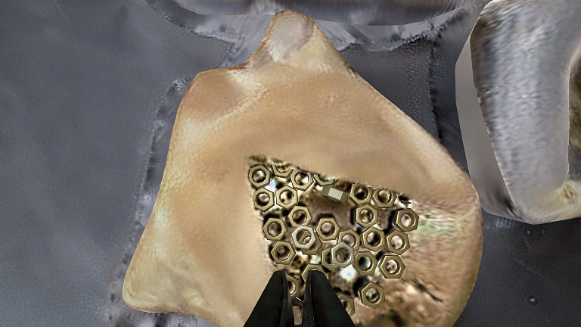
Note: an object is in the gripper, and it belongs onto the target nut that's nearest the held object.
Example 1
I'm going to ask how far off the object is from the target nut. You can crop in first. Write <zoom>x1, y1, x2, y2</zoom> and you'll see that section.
<zoom>240, 217, 350, 327</zoom>
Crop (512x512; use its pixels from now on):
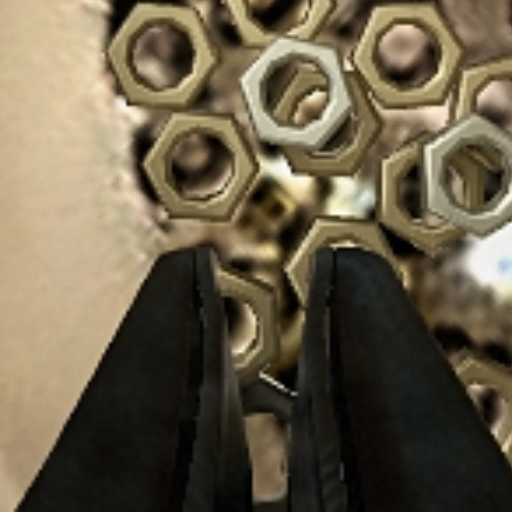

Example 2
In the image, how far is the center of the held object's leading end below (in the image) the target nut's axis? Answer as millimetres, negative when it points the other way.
7.8

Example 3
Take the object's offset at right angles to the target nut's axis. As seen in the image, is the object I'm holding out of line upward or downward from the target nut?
downward

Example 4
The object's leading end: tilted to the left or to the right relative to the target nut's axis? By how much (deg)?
right, 1°

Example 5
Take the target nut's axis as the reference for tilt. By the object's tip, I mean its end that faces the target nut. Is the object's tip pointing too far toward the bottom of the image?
Yes

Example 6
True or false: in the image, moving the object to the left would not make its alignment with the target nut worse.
False

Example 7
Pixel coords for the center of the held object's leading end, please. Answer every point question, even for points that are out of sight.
[261, 452]

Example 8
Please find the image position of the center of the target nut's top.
[345, 275]

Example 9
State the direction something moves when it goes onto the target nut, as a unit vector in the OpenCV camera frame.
[0.00, 0.19, 0.98]

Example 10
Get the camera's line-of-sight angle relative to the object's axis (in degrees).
5°

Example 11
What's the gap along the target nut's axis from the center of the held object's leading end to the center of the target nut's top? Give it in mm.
Hard to tell when looking along the axis: roughly 19 to 33 mm. A look from the side would help.

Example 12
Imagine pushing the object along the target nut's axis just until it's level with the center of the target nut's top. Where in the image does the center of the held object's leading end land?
[256, 385]

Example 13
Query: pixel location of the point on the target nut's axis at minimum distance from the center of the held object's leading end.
[369, 318]

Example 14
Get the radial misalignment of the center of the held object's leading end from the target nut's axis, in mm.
10.3 mm
